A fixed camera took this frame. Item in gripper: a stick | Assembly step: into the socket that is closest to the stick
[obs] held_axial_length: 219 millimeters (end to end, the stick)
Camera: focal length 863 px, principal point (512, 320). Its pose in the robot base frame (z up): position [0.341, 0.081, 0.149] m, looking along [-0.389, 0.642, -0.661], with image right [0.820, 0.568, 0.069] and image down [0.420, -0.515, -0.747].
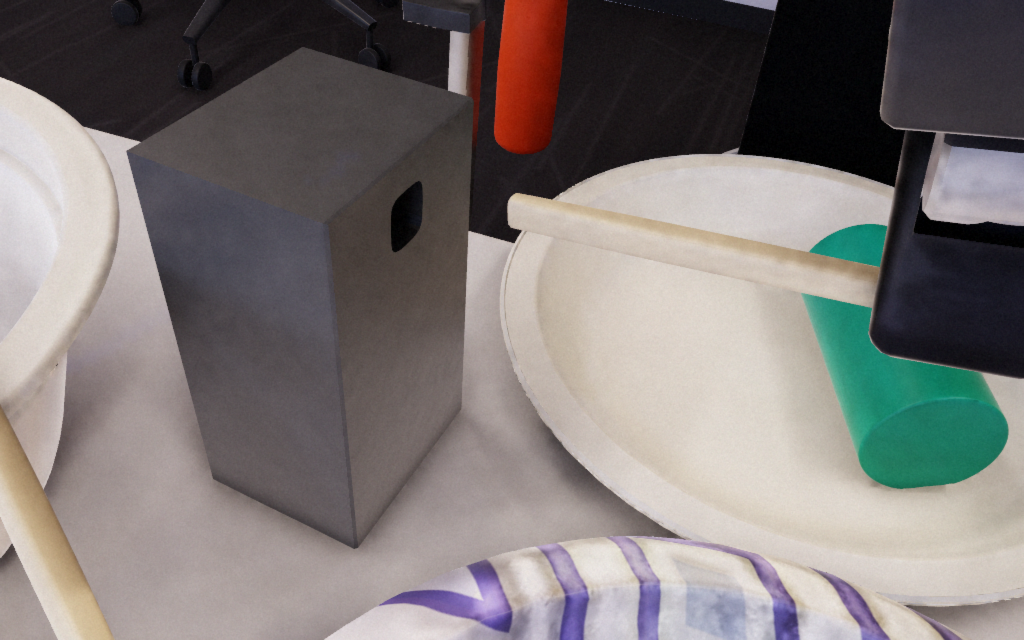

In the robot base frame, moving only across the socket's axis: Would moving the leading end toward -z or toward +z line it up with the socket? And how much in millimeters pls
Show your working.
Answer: Move toward the bottom of the picture ≈ 6.5 mm, along [0.09, -0.61, -0.79]
Move further from the camera ≈ -0.5 mm, along [-0.12, 0.78, -0.61]
z: 6.5 × -0.79 + -0.5 × -0.61 = -4.8 mm
Final answer: 4.8 mm -z

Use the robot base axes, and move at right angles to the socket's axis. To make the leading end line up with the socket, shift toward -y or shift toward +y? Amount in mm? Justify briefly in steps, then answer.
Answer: Move toward the bottom of the picture ≈ 6.5 mm, along [0.09, -0.61, -0.79]
Move further from the camera ≈ -0.5 mm, along [-0.12, 0.78, -0.61]
y: 6.5 × -0.61 + -0.5 × 0.78 = -4.4 mm
Final answer: 4.4 mm -y

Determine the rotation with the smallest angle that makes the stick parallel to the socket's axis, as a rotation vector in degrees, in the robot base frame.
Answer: [-1, 6, -2]

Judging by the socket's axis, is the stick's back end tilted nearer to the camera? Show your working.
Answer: Leading end at (511, 209)
30 mm back along its center line: (700, 250)
If it were straight, that would be at (694, 271)
The difference has a component of 0.9 px nearer to the camera
At about 0.86 px/mm, that's 0.9 / 0.86 = 1.0 mm
Its back end leans asin(1.0 / 30) = 2° that way, so its leading end points further from the camera
Final answer: yes

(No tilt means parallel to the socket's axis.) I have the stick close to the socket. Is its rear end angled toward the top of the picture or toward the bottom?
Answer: Top

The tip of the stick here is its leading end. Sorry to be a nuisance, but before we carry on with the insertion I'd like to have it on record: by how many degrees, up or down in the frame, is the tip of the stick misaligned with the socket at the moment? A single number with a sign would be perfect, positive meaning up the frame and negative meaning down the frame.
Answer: -6°

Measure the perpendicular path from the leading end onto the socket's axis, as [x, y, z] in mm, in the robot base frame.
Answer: [0.6, -4.3, -4.8]

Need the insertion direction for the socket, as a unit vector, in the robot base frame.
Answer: [-0.99, -0.15, 0.00]
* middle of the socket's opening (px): (407, 216)
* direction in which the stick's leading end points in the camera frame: [-0.91, -0.24, 0.33]
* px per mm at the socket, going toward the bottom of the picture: 6.2
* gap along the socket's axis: 16.3 mm
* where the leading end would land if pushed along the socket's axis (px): (421, 179)
